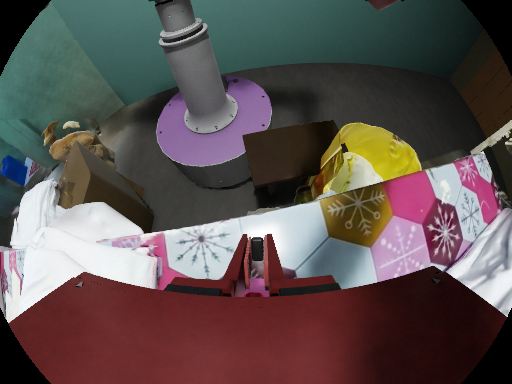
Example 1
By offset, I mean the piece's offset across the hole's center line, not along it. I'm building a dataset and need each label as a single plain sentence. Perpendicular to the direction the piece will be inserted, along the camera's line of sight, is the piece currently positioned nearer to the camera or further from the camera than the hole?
It is positioned further from the camera.
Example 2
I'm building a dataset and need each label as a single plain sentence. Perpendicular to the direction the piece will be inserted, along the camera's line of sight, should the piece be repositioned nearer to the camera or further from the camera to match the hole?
It should be repositioned nearer to the camera.
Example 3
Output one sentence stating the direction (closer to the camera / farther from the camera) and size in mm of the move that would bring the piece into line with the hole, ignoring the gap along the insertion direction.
Move it 3 mm closer to the camera.
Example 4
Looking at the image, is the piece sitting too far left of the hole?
No
